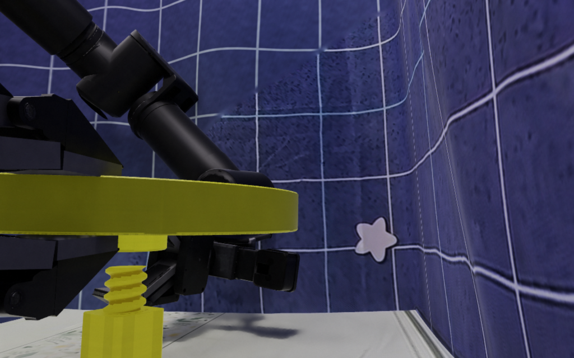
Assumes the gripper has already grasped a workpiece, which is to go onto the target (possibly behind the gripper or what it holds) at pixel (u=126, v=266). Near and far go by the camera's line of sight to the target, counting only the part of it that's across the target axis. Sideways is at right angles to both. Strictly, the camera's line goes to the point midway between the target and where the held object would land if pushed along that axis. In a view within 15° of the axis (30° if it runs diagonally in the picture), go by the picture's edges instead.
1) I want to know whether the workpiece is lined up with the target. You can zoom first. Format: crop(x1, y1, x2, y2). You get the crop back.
crop(80, 180, 200, 300)
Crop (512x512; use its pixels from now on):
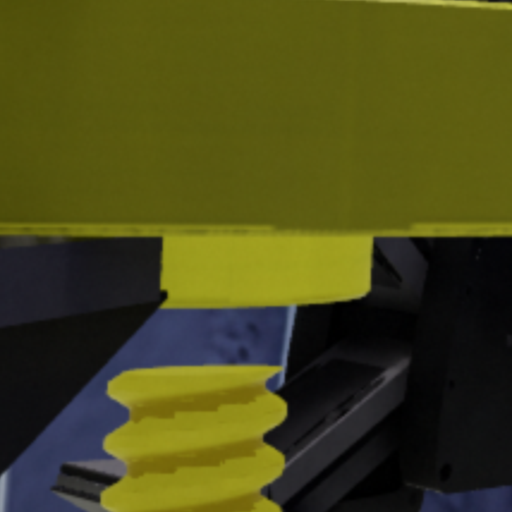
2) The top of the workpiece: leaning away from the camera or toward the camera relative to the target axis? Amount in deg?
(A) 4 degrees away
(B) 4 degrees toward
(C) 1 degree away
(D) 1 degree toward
B
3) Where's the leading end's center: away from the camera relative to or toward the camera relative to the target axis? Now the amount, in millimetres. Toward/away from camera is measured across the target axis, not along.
Unclear from this view: probably between 0.0 mm and 22.0 mm away. A closer look or another angle would help.
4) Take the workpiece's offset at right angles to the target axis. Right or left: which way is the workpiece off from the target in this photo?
It's off to the right.
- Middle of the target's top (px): [199, 370]
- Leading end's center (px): [210, 294]
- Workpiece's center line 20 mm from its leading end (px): [219, 145]
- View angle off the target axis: 87 degrees
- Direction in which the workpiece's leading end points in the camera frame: [-0.02, 1.00, -0.09]
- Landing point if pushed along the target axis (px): [207, 366]
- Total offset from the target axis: 7.6 mm
